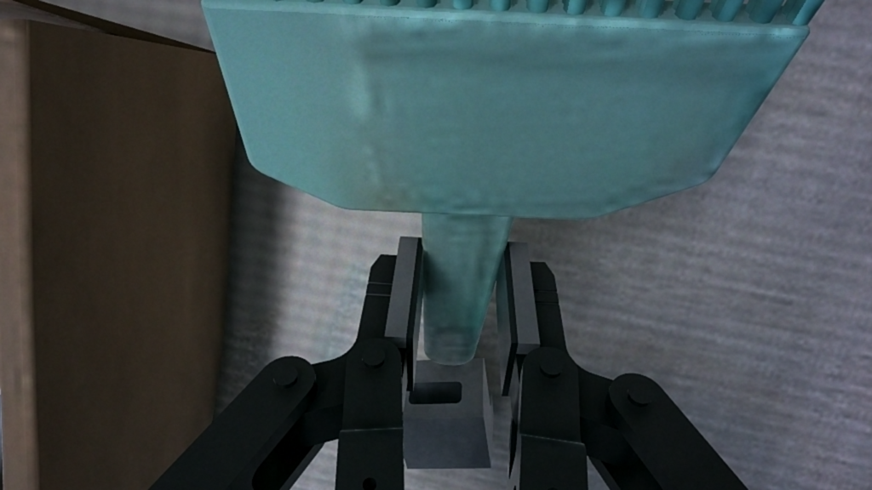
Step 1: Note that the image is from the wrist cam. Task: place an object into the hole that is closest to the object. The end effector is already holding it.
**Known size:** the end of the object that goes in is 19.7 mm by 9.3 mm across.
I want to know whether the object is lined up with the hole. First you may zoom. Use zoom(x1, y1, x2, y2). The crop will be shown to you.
zoom(320, 170, 620, 470)
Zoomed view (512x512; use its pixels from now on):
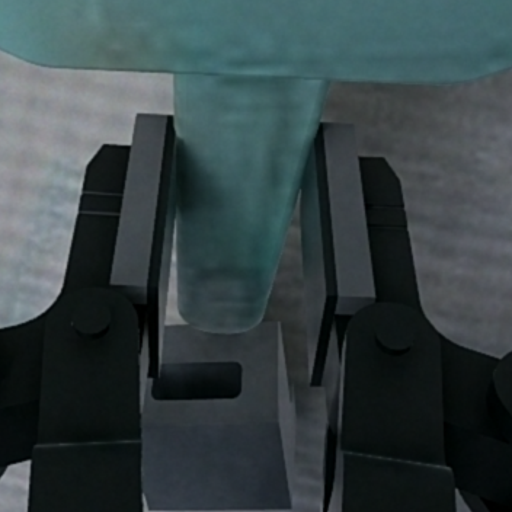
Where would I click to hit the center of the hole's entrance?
(196, 380)
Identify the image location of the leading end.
(219, 316)
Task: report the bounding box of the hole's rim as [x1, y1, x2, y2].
[150, 361, 242, 400]
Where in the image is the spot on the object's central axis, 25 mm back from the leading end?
(228, 252)
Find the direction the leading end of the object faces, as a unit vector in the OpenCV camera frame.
[-0.04, 0.64, 0.77]
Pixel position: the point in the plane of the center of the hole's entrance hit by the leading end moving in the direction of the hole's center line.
(233, 387)
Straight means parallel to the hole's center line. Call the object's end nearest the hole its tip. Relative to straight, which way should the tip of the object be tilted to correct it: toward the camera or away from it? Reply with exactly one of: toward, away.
toward
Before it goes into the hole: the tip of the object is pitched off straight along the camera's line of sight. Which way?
Away from the lens
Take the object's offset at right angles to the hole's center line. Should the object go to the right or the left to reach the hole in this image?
The left
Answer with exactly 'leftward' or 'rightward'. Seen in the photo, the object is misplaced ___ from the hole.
rightward
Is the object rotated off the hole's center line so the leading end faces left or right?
left
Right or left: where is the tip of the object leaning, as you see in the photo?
left
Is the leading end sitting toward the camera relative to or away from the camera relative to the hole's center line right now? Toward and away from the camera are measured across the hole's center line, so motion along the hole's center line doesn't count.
toward
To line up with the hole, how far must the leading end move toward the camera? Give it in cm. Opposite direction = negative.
-0.40
